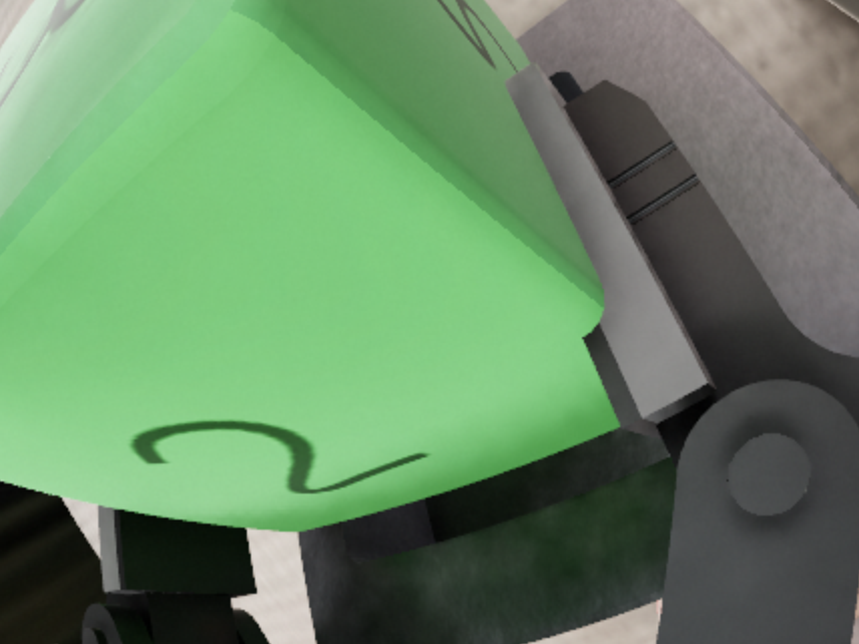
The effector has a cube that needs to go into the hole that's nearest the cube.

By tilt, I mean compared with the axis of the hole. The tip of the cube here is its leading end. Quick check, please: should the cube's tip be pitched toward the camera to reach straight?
Yes
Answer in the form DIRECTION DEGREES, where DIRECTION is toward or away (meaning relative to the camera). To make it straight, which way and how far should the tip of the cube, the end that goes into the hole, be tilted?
toward 5
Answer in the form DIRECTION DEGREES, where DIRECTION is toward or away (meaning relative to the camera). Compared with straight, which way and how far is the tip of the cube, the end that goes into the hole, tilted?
away 5
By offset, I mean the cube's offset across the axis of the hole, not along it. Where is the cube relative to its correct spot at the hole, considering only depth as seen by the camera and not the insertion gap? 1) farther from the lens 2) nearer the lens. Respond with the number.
1
